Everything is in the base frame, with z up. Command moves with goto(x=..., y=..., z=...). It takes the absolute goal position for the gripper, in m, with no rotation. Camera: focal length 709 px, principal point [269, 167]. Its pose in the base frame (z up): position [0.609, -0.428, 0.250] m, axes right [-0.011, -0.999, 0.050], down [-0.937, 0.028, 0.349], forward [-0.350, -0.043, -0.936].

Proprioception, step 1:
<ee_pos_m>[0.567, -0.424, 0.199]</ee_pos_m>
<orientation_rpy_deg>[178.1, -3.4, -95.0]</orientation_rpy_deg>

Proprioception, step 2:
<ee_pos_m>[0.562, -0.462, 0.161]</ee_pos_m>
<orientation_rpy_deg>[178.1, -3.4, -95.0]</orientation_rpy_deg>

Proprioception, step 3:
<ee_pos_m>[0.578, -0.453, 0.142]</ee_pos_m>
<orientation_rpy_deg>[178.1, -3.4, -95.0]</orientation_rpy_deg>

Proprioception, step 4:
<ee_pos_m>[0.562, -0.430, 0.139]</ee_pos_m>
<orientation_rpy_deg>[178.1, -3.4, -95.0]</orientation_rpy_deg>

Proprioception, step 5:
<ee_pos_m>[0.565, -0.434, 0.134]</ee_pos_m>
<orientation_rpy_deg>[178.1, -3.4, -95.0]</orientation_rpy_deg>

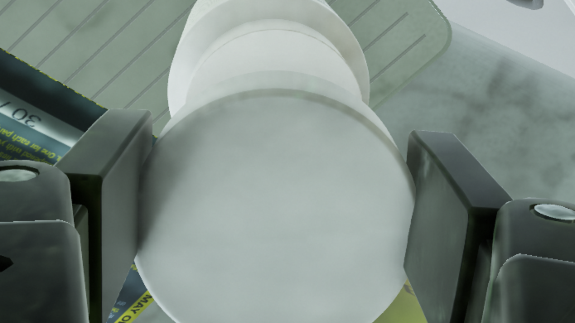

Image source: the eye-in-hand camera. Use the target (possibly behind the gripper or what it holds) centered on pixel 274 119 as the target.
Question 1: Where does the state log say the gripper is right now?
[0.565, -0.434, 0.134]

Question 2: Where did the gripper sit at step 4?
[0.562, -0.430, 0.139]

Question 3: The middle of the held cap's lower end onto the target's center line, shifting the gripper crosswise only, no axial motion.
goto(x=0.569, y=-0.436, z=0.134)
